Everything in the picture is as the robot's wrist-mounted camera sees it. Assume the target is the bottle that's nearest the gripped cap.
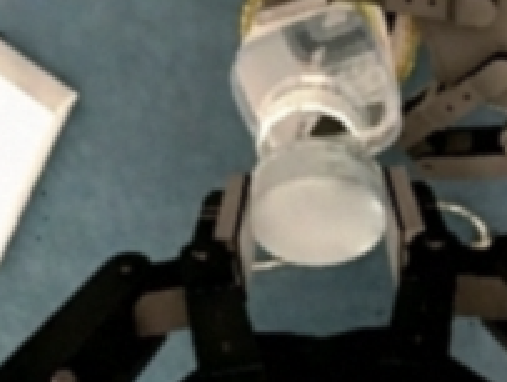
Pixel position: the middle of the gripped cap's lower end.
(317, 183)

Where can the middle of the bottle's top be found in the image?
(309, 153)

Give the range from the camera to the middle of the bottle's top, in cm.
20.3 cm

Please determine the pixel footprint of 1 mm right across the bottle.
3.1

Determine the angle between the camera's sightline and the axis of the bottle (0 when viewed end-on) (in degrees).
29°

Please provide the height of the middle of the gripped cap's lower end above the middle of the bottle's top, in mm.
10 mm

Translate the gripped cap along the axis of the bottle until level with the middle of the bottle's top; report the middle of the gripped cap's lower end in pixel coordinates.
(318, 168)

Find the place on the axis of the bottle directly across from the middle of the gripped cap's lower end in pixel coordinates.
(307, 168)

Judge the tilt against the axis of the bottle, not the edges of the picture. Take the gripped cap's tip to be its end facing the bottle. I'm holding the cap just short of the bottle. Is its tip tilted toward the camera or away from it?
Toward the camera.

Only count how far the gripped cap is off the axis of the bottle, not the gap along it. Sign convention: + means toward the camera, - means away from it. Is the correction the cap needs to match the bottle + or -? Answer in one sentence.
The correction is +.

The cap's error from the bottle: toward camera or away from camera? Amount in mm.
Away from camera, 5 mm.
